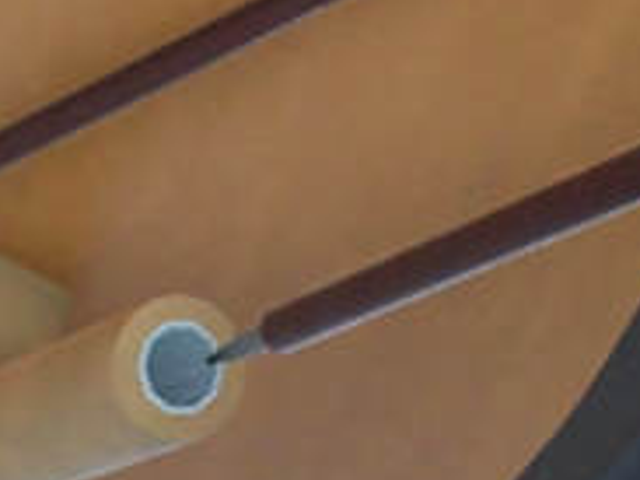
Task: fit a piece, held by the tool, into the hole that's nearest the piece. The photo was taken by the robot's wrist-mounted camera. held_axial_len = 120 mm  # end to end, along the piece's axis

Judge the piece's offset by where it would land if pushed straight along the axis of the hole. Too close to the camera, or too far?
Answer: Too far.

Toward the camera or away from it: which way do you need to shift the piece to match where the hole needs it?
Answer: Toward

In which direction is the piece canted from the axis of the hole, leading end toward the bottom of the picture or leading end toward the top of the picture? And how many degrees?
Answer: 1 degree down

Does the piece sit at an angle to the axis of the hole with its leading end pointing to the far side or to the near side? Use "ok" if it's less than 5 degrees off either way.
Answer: ok
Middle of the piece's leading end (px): (206,362)
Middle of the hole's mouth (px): (181,367)
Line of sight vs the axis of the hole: 32 degrees
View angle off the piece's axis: 32 degrees
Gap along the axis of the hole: 1 mm
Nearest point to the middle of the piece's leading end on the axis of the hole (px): (185,365)
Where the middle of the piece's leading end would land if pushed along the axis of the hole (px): (203,363)
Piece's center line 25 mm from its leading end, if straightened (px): (370,297)
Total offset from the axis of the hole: 2 mm
